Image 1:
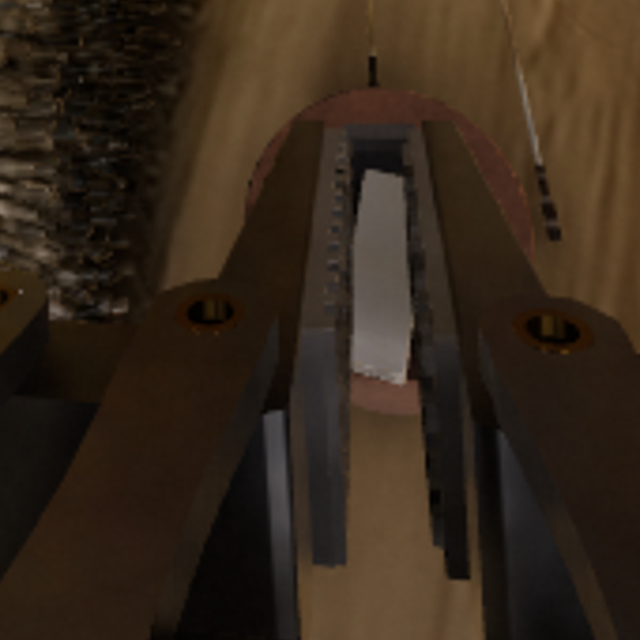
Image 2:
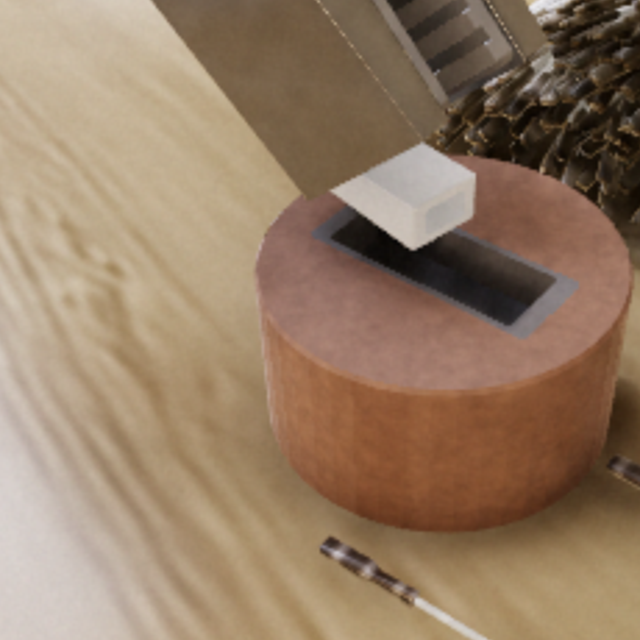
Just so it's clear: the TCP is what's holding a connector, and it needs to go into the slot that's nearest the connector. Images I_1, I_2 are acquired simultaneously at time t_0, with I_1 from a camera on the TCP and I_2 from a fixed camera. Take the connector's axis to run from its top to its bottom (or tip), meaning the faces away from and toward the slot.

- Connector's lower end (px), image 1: (384, 277)
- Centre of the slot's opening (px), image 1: (383, 220)
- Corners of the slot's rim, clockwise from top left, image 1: (348, 137), (410, 138), (423, 314), (353, 311)
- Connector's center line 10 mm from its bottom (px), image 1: (383, 257)
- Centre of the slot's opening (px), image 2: (439, 258)
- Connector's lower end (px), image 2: (372, 185)
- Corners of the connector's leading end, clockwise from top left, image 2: (279, 156), (338, 126), (475, 217), (413, 253)
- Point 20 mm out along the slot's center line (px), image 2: (443, 121)
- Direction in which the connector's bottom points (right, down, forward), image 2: [0.10, 0.73, 0.68]
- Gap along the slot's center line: 6.6 mm
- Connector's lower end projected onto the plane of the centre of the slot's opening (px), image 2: (373, 227)
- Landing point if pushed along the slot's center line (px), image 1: (386, 289)

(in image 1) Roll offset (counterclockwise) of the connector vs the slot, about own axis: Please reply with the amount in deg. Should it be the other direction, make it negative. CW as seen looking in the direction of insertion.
-12

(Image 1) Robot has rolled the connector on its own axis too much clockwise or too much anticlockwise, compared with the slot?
clockwise

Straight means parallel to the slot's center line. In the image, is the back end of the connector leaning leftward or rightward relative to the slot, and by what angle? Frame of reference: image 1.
Rightward, 2°

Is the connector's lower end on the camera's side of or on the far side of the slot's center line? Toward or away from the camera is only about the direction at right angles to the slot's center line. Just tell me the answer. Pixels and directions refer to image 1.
Camera's side

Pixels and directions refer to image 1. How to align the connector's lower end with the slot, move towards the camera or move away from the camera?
Away

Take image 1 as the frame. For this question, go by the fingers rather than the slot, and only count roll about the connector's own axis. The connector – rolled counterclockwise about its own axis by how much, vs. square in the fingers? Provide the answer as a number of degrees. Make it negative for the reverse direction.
-12
